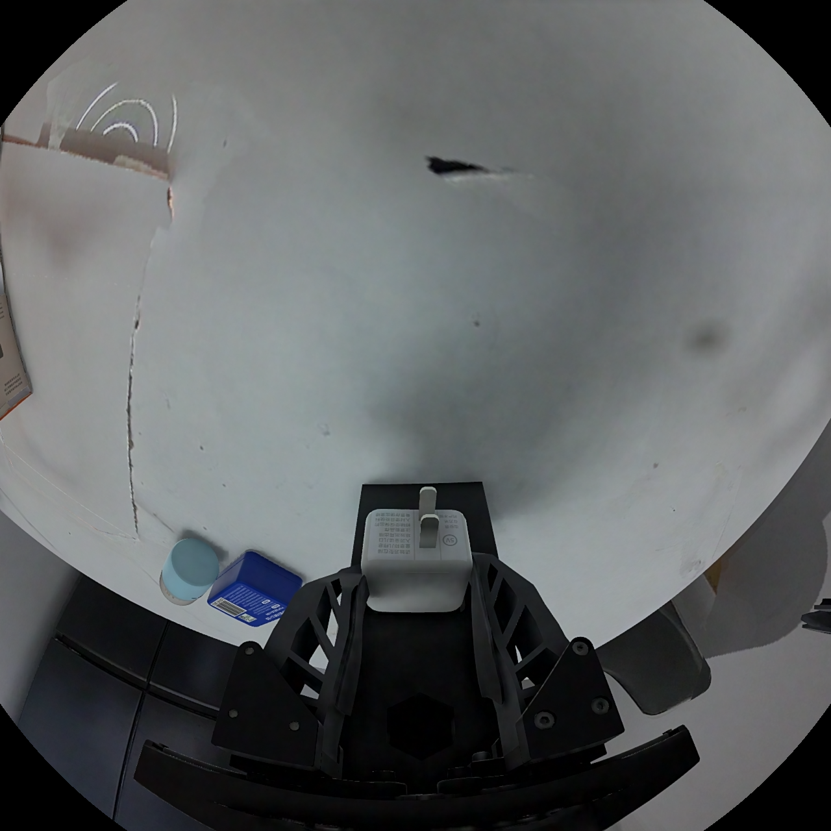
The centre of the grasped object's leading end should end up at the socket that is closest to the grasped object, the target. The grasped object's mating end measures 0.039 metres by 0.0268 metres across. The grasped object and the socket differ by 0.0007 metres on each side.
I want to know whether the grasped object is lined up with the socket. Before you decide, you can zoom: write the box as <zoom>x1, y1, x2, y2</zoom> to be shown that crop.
<zoom>320, 470, 520, 670</zoom>
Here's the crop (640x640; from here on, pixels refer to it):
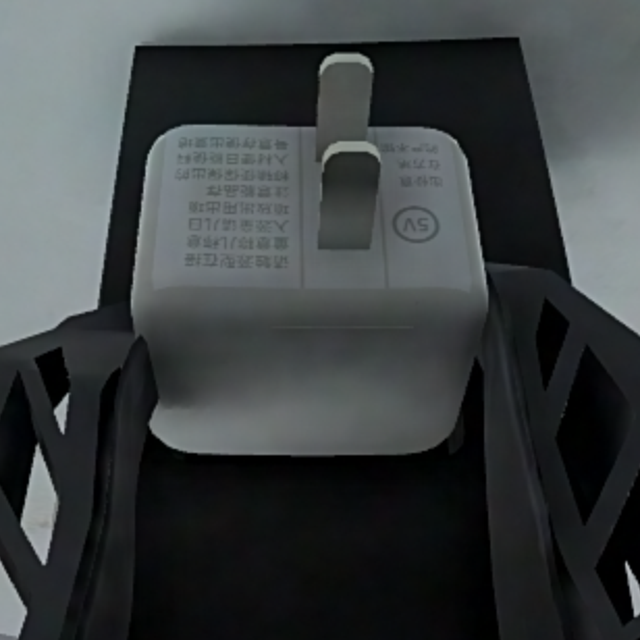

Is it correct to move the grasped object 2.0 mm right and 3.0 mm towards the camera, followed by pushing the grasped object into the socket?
No. That move goes the wrong way. Swing the grasped object's rear end 3.2° left, pivoting on its leading end. Shift the grasped object 2.0 mm right and 3.0 mm away from the camera. Then slide it straight in.

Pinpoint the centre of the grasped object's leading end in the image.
(299, 378)

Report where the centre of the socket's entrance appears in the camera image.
(314, 374)

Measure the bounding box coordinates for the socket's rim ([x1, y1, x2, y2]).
[164, 288, 467, 461]

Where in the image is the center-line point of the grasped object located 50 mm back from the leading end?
(315, 133)

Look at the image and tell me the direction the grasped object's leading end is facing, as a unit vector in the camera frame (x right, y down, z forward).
[-0.04, 0.86, 0.51]

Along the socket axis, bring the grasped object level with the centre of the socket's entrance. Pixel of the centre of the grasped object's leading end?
(300, 392)

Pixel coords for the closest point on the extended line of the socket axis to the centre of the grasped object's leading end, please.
(313, 359)

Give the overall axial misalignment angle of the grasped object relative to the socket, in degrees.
3.5°
